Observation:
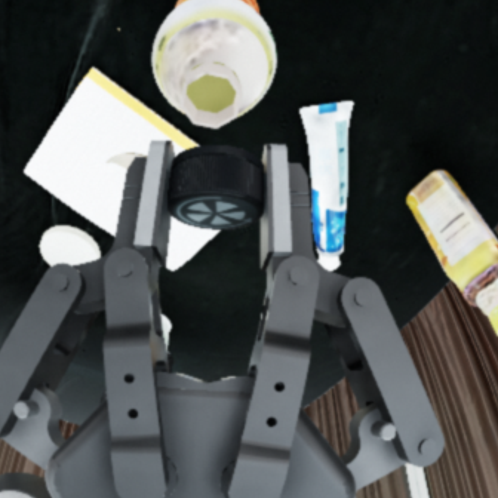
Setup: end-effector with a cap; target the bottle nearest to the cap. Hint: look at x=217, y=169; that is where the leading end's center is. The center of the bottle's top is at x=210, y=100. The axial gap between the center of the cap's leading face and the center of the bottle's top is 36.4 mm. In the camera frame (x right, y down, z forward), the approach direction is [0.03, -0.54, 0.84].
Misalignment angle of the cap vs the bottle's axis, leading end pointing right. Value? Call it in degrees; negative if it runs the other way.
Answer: 0

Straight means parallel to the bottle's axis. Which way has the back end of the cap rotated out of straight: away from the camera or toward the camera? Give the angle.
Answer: Away from the camera, 28°

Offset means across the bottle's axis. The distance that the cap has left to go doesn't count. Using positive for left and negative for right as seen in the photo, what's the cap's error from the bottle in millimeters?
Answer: -3.6 mm

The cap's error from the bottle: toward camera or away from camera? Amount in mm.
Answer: Away from camera, 9.6 mm.

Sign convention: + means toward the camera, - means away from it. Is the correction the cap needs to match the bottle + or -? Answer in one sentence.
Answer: The correction is +.

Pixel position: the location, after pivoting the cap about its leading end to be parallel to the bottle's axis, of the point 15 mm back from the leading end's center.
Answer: x=216, y=196

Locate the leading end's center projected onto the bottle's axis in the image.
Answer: x=207, y=144

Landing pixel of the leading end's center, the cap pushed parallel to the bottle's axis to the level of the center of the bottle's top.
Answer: x=218, y=122
